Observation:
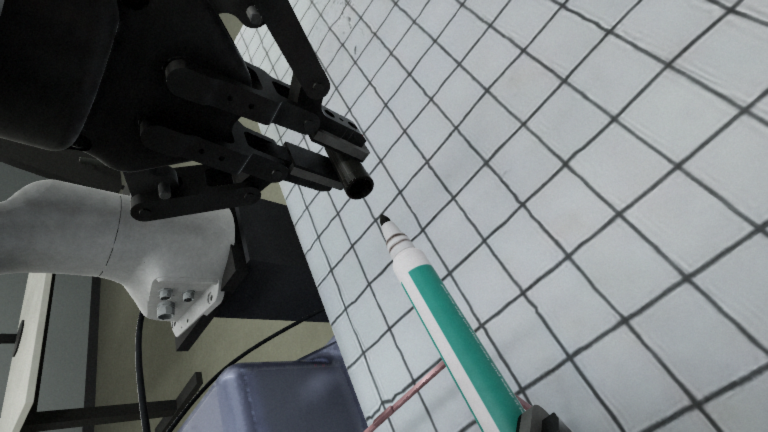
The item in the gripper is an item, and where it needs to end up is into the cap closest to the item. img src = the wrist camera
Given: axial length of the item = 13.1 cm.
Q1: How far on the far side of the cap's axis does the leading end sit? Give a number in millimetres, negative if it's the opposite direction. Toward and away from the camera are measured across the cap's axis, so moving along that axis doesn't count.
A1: +1.9
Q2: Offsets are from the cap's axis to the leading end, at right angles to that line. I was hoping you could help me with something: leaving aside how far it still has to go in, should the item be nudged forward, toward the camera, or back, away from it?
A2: forward
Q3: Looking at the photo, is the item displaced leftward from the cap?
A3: No
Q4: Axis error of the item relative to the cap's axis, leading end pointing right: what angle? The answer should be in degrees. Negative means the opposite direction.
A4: 0
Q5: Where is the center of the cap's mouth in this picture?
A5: [360, 188]
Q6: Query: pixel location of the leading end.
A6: [381, 215]
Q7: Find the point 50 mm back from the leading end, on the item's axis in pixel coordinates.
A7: [427, 292]
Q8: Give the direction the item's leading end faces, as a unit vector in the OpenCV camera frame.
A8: [-0.40, -0.67, 0.62]
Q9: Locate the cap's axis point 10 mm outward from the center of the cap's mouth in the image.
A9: [367, 200]
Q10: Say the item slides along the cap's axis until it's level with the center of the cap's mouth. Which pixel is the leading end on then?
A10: [365, 188]
